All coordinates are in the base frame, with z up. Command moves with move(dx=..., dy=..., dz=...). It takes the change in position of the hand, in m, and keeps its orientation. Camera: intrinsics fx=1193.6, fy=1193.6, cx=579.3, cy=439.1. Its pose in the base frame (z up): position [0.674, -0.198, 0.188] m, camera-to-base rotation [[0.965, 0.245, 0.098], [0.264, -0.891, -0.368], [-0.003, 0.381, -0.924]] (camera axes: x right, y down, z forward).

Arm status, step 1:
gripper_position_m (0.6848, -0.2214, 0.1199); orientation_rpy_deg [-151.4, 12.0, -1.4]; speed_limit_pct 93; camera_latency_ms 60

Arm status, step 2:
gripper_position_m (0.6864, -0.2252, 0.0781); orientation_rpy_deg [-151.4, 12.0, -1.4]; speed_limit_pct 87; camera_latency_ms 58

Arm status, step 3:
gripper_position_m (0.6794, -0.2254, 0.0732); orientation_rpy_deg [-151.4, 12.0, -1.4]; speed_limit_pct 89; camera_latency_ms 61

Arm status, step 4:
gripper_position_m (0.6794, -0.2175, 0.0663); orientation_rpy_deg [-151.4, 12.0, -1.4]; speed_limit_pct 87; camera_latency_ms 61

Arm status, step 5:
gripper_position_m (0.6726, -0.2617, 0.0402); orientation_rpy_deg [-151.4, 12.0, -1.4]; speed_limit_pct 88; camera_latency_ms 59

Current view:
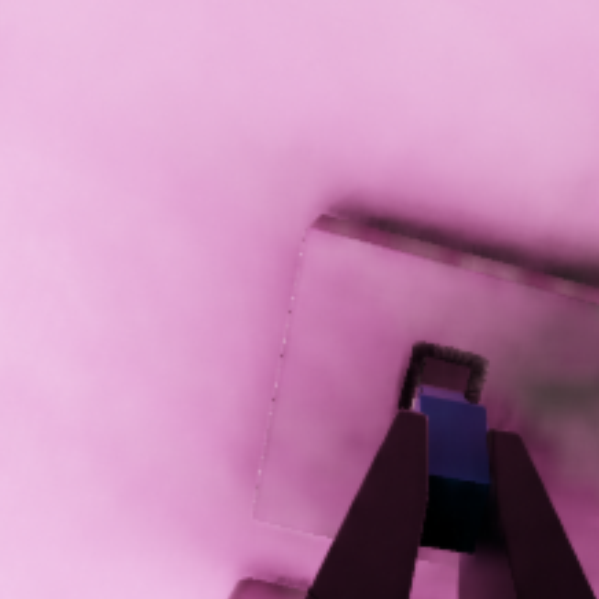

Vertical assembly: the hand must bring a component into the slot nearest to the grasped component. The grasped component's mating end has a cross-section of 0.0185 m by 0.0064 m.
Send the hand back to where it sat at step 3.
move(dx=0.0068, dy=0.0363, dz=0.0330)
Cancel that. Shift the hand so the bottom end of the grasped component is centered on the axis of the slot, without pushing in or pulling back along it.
move(dx=-0.0003, dy=0.0000, dz=0.0000)
